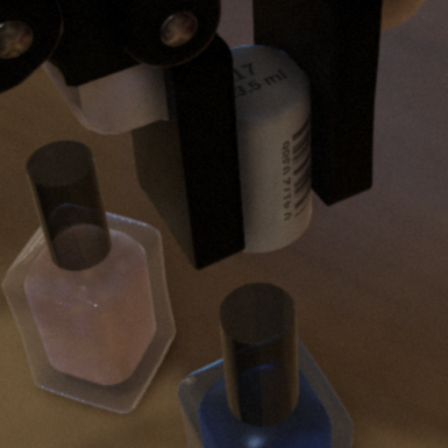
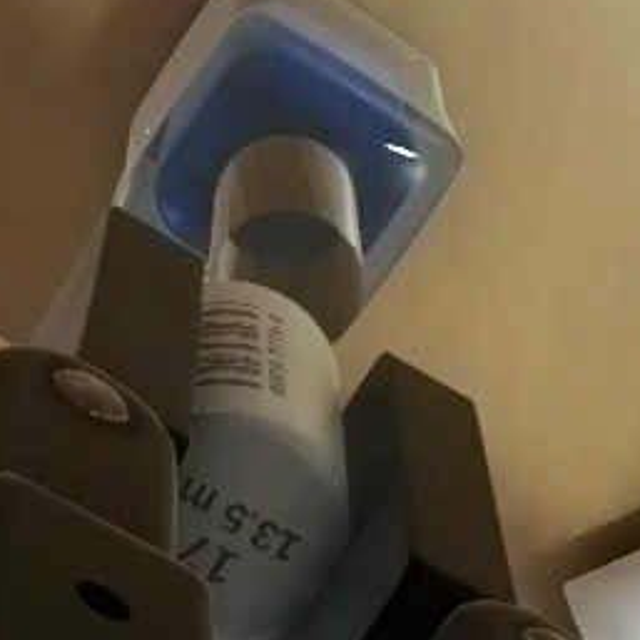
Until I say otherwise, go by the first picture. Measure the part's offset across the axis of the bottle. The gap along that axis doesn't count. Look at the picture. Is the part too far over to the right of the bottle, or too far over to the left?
right
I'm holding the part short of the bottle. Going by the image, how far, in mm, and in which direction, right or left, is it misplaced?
0.9 mm, right
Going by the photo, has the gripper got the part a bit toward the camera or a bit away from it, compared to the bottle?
A bit away from the camera, 4.9 mm.
